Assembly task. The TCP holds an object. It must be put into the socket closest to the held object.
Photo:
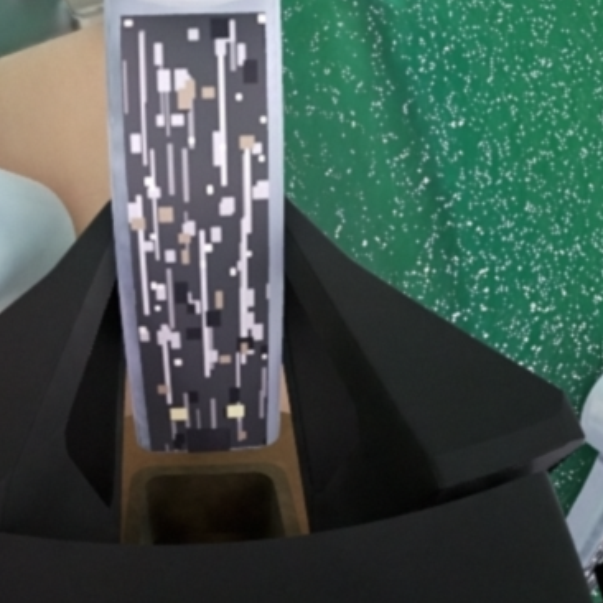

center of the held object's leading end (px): (206, 410)
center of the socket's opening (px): (211, 518)
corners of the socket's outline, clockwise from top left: (145, 474), (271, 470), (292, 564), (137, 570)
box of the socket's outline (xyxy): [137, 470, 292, 570]
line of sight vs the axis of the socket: 38°
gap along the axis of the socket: 28.4 mm
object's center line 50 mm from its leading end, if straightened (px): (202, 217)
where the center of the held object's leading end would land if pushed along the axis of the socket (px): (208, 486)
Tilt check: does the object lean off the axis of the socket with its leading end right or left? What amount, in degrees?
right, 1°
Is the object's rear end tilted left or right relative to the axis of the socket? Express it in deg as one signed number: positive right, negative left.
-1
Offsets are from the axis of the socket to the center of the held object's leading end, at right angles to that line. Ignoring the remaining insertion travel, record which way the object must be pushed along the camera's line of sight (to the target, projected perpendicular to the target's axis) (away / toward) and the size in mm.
Toward, 12.1 mm
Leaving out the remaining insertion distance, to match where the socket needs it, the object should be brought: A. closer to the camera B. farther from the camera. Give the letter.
A
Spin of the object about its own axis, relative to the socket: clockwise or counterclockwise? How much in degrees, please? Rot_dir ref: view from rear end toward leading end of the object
counterclockwise, 1°
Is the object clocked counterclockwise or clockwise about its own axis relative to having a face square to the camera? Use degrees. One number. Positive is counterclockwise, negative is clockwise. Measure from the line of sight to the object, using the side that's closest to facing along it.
+1
